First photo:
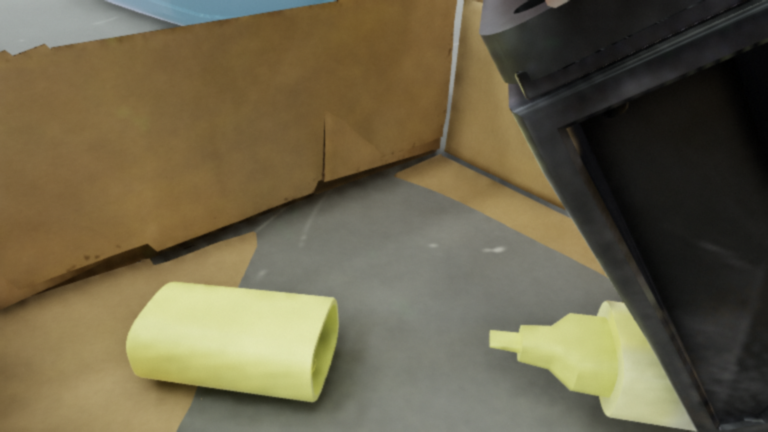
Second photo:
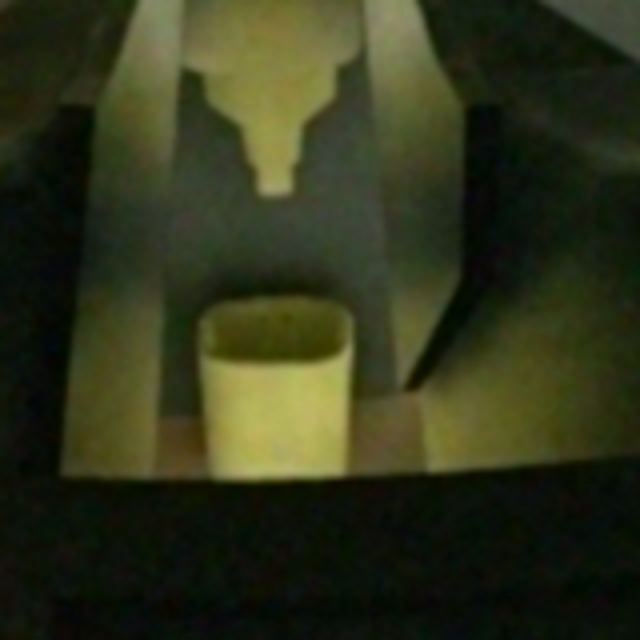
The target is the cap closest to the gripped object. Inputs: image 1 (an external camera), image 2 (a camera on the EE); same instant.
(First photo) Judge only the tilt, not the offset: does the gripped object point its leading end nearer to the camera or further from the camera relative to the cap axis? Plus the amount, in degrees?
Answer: nearer, 2.9°
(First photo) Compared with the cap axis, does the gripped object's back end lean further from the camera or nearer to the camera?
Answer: further
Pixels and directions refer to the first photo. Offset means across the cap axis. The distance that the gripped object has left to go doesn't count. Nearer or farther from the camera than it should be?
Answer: nearer
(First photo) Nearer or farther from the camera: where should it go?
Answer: farther
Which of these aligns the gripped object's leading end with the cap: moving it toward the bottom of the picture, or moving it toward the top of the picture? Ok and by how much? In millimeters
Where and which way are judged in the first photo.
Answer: down, 5.9 mm
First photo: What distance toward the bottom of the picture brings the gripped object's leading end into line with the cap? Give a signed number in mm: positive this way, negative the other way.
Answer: +5.9
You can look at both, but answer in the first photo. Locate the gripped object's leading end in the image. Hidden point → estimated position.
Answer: (489, 338)
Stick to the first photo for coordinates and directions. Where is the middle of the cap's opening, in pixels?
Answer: (325, 347)
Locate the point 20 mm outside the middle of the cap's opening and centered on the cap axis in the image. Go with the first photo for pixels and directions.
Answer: (415, 358)
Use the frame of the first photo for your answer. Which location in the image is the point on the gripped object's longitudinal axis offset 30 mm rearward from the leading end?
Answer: (642, 361)
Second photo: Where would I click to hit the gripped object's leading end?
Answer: (274, 191)
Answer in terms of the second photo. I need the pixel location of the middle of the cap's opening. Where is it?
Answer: (275, 330)
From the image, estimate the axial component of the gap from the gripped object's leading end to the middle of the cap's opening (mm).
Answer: 35.2 mm
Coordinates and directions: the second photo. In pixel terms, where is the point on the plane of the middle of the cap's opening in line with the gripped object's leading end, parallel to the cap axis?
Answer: (279, 371)
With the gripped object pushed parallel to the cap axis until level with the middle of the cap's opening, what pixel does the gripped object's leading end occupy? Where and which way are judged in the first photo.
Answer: (322, 319)
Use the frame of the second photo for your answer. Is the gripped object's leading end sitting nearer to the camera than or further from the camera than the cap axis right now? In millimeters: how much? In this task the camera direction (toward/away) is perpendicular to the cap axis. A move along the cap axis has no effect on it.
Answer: nearer, 9.0 mm
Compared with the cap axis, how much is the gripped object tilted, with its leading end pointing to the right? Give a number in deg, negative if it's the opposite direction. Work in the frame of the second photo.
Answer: +0.6
